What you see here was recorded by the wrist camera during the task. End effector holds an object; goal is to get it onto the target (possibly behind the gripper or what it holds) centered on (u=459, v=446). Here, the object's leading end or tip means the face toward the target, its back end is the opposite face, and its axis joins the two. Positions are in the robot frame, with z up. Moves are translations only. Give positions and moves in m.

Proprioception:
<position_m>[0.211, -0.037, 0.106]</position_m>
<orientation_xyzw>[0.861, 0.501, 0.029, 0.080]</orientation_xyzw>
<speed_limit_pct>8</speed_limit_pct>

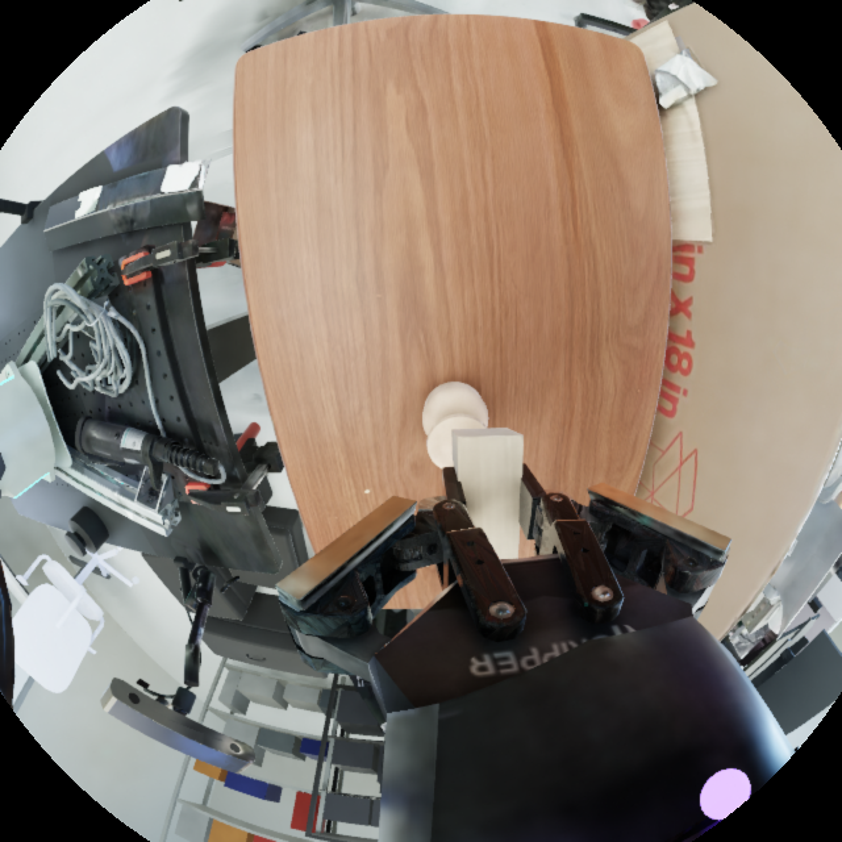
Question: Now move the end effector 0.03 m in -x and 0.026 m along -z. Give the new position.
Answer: [0.181, -0.037, 0.080]

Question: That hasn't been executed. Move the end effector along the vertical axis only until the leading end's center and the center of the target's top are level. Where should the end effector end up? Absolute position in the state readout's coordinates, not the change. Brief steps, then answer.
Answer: Now at [0.211, -0.037, 0.106]
Move by [0.000, 0.000, -0.041]
x: 0.211 + 0.000 = 0.211
y: -0.037 + 0.000 = -0.037
z: 0.106 - 0.041 = 0.065
Answer: [0.211, -0.037, 0.065]
